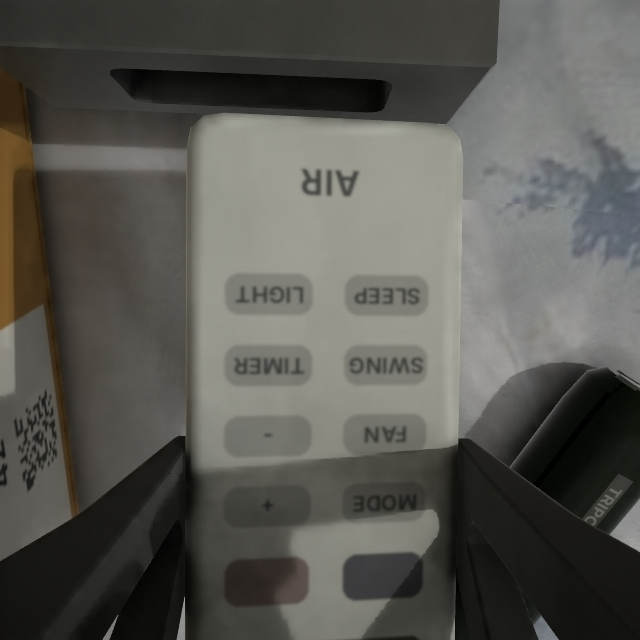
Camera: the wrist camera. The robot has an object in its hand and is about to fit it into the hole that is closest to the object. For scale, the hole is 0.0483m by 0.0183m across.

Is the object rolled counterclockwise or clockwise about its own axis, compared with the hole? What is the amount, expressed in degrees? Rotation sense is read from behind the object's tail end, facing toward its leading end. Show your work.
Across its leading end, its midline runs from (200,121) to (442,132)
Matched to the hole, that would run from (202,125) to (446,129)
So it's rolled about 7° clockwise
Answer: 7 deg clockwise
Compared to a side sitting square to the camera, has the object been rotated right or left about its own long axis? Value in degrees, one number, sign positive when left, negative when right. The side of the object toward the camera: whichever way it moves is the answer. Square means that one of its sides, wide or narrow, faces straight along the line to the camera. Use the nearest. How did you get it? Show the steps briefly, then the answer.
Across its leading end, its midline runs from (200,121) to (442,132)
Square to the camera, that would run from (202,126) to (446,128)
So it's rolled about 8° right
Answer: -8
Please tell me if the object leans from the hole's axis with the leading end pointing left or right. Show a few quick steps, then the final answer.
Leading end at (324,127)
50 mm back along its center line: (321,407)
If it were straight, that would be at (313,406)
The difference has a component of 7.7 px right
At about 5.53 px/mm, that's 7.7 / 5.53 = 1.4 mm
Its tail end leans asin(1.4 / 50) = 2° that way, so its leading end points left
Answer: left
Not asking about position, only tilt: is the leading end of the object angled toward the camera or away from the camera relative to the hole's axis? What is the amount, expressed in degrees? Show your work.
If it were straight, the object would be seen about 75° from end-on
It's seen about 74° from end-on
Its tail end leans 75 - 74 = 1° toward the camera, so its leading end points away from the camera
Answer: 1 deg away
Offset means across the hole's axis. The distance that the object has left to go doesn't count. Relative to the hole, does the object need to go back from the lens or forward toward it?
Back from the lens, 3.3 mm.
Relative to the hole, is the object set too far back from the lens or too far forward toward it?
Too far forward toward the lens, 3.3 mm.
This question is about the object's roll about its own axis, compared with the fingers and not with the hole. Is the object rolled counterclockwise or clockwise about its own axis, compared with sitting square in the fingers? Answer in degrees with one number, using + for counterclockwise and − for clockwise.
-6
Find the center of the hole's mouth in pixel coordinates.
(255,92)
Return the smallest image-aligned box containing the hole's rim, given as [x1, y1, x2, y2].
[103, 67, 395, 113]
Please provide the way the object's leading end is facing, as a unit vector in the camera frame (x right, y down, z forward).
[0.01, -1.00, -0.03]
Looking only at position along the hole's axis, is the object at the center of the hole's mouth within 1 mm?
no
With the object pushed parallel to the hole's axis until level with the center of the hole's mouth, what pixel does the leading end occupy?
(325,90)
